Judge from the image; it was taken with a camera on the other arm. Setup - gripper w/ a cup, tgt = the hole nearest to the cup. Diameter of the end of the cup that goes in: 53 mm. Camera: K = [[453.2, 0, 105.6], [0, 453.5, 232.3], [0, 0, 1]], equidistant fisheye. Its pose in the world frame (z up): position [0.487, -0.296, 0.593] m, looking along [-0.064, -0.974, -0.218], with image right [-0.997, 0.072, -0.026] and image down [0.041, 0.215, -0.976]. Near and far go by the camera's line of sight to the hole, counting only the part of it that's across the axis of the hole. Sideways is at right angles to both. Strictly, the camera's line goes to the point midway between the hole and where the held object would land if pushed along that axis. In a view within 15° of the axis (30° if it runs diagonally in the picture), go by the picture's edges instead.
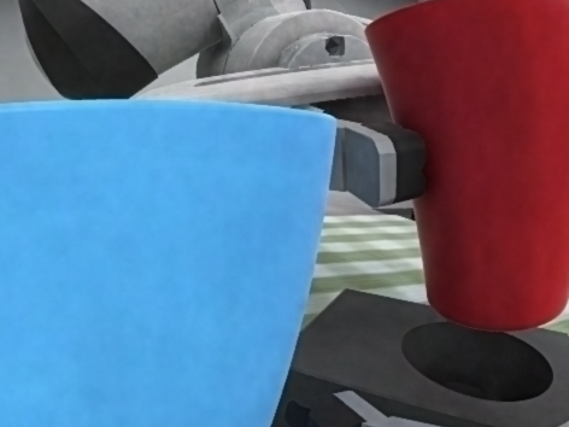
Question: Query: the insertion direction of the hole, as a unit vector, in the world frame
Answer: [0.00, 0.00, -1.00]
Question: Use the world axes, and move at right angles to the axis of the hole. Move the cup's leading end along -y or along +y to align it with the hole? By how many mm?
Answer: -y, 0.3 mm
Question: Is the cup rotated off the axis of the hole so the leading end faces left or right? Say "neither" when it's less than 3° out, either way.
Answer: right
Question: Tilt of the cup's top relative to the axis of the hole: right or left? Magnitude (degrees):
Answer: left, 9°
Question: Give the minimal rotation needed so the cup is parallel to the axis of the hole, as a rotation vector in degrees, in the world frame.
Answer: [-3, -10, 0]
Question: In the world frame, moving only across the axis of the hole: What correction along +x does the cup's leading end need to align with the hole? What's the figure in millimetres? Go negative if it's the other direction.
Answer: 2.4
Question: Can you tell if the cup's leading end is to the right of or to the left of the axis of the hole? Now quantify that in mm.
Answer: right, 1.6 mm
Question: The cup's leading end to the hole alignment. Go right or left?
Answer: left
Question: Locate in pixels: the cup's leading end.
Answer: (497, 299)
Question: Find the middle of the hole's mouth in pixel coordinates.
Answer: (478, 355)
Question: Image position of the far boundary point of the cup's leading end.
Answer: (501, 272)
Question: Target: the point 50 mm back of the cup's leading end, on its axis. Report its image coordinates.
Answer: (492, 127)
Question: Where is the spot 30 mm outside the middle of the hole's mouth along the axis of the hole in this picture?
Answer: (499, 261)
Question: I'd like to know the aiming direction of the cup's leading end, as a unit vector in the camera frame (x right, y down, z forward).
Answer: [0.21, 0.96, 0.17]
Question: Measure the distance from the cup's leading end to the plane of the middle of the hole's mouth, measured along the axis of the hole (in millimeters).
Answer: 18.4 mm
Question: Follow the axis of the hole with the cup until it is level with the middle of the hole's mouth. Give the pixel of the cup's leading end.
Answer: (483, 354)
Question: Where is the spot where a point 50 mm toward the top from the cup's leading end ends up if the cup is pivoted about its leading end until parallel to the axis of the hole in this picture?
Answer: (517, 128)
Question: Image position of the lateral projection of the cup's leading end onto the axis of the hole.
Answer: (492, 299)
